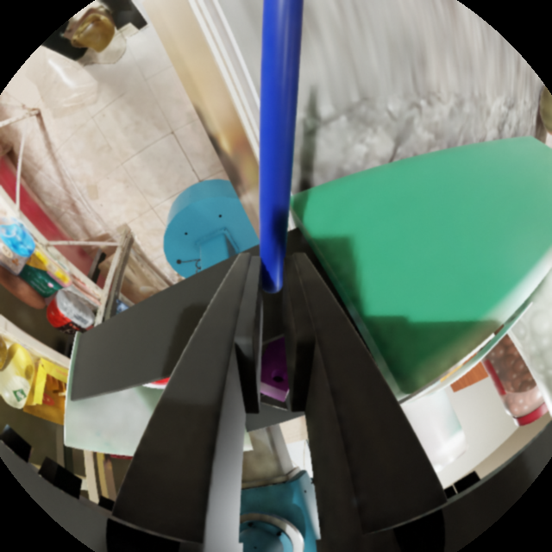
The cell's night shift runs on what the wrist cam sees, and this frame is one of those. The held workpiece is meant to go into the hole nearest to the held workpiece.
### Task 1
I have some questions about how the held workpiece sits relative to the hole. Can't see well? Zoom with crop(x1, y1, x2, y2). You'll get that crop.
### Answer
crop(180, 210, 390, 420)
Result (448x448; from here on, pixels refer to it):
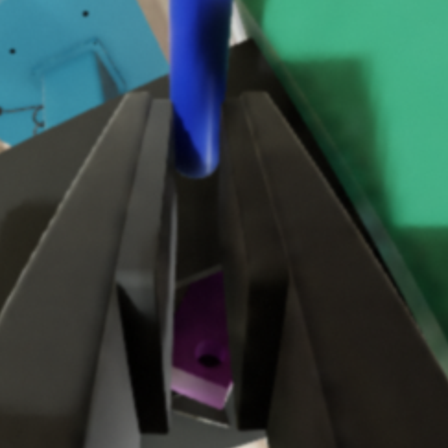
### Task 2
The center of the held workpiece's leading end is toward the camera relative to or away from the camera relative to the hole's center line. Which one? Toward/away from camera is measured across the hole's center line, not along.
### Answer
Toward
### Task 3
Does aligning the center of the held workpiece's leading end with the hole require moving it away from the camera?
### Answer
Yes
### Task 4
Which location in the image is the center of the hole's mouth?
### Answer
(210, 353)
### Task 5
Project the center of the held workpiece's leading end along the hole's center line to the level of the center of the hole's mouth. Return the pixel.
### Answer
(188, 359)
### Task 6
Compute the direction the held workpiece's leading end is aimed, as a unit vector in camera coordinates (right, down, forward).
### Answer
[-0.04, 0.70, 0.72]
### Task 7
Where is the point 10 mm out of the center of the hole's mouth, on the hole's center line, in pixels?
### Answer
(211, 343)
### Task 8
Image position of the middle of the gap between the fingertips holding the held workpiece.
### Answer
(197, 164)
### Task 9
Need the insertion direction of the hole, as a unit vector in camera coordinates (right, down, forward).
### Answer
[-0.04, 0.69, 0.72]
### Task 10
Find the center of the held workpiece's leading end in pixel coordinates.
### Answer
(195, 166)
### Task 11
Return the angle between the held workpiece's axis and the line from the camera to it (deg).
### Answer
41
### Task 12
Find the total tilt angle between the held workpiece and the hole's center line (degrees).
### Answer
0
